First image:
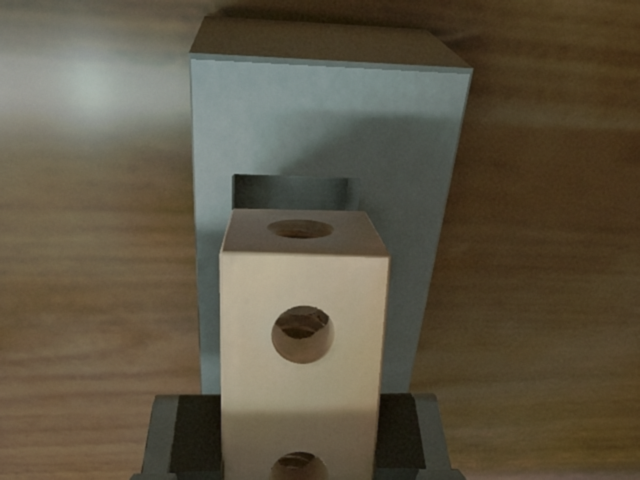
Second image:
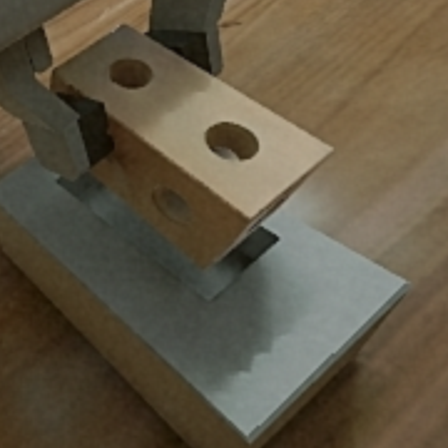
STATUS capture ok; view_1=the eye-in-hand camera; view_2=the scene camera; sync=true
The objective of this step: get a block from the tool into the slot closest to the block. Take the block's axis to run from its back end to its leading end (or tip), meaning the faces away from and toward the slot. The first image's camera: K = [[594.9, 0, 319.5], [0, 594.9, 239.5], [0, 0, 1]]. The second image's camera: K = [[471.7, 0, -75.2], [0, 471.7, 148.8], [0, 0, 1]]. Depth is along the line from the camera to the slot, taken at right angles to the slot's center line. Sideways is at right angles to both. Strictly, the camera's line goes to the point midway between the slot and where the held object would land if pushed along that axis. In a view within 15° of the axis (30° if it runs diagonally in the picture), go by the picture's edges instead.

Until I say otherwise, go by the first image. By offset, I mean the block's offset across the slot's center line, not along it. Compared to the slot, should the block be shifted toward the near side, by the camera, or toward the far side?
Toward the near side, 2 mm.
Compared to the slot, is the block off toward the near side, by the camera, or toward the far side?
Toward the far side, 2 mm.
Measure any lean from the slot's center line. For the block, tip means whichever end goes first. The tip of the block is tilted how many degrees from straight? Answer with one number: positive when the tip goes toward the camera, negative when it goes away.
-12.9°
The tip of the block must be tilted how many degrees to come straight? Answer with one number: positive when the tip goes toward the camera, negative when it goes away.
+12.9°
